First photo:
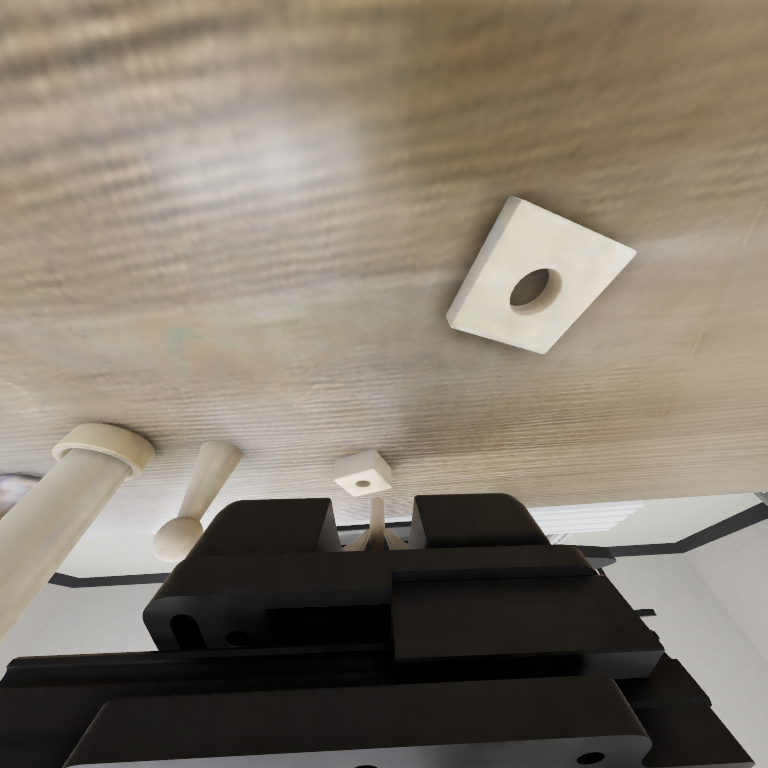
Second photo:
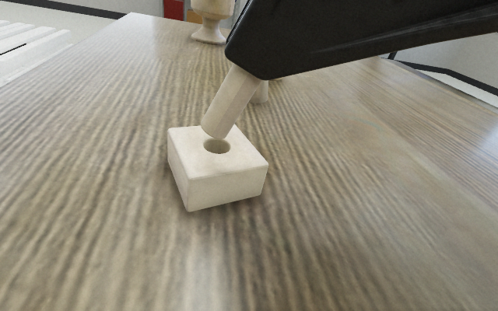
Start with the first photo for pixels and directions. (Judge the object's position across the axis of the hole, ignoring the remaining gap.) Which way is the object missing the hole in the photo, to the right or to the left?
It's missing it to the right.

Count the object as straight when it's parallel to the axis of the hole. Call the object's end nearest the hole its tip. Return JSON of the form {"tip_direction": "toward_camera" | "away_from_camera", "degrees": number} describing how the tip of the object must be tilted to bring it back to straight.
{"tip_direction": "toward_camera", "degrees": 22}

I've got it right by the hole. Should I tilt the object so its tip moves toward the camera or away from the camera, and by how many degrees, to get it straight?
Tip toward the camera, 22°

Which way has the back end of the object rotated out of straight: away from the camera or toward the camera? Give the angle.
Toward the camera, 22°

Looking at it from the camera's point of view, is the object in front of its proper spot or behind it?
behind

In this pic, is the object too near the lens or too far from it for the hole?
Too far
